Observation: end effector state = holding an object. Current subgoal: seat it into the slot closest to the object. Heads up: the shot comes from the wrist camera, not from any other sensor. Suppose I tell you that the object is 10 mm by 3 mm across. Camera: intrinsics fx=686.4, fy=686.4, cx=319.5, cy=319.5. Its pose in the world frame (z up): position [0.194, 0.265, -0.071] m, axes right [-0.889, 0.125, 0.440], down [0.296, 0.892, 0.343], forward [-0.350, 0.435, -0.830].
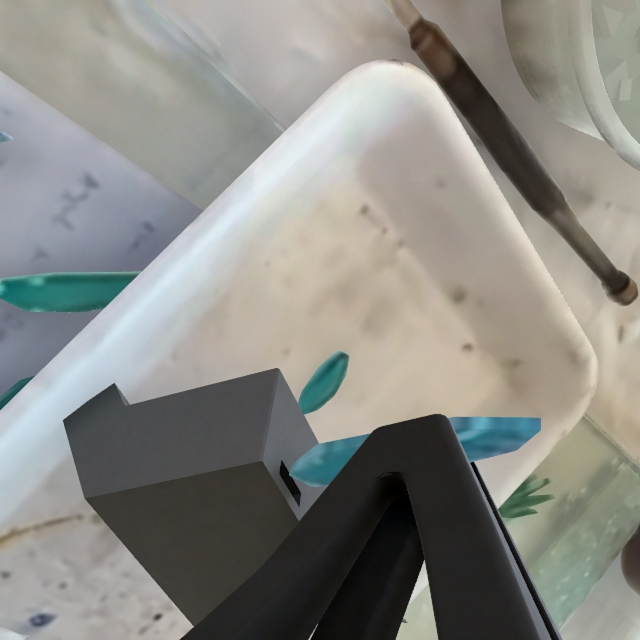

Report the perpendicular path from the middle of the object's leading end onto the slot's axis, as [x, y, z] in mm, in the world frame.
[-0.9, 3.0, -0.1]

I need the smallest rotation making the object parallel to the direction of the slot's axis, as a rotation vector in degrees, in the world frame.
[-2, -11, -7]

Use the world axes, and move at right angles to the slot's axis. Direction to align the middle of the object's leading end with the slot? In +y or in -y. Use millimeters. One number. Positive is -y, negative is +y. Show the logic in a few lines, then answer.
Move down in the image ≈ 2.2 mm, along [0.18, 0.79, 0.59]
Move away from the camera ≈ 2.3 mm, along [-0.56, 0.58, -0.59]
y: 2.2 × 0.79 + 2.3 × 0.58 = 3.1 mm
Final answer: -3.1

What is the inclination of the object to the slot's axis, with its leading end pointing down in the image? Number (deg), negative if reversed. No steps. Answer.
-1

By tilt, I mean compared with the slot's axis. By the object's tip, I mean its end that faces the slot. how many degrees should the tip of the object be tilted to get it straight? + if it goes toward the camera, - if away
+13°

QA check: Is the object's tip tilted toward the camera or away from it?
The tip is tilted 13° away from the camera.

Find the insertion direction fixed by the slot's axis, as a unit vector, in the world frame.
[0.81, 0.22, -0.55]

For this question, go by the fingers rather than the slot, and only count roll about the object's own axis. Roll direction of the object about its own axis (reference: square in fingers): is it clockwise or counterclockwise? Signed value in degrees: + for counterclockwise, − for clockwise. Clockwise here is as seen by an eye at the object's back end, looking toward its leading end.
0

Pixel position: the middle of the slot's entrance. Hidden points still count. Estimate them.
(290, 483)

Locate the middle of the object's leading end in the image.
(292, 472)

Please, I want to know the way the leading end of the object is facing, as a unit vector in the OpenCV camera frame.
[-0.84, 0.26, 0.48]

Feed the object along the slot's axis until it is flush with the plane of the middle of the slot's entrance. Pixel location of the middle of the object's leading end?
(284, 473)

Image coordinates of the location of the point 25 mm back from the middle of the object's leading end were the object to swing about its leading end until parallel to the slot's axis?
(411, 447)

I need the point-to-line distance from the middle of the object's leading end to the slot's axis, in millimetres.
3.1
